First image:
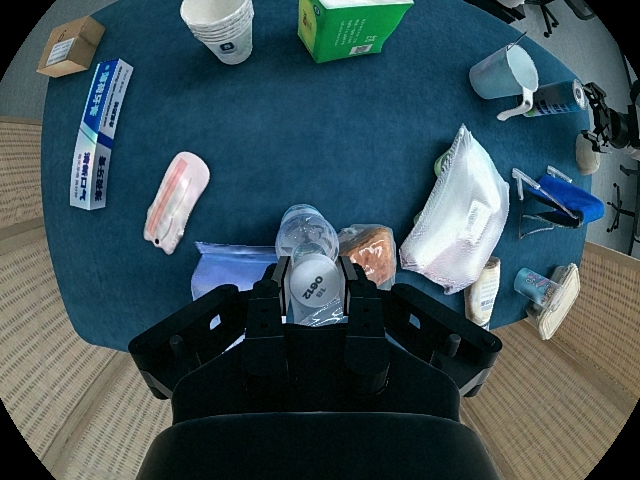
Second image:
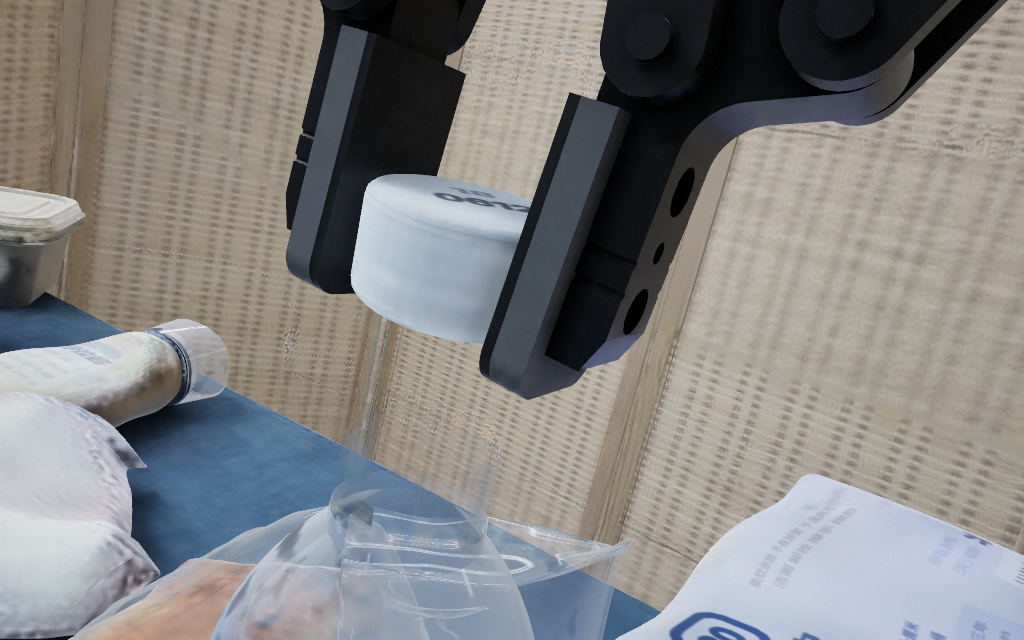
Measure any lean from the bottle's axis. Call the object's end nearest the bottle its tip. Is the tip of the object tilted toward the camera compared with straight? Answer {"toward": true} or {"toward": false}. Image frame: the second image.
{"toward": false}
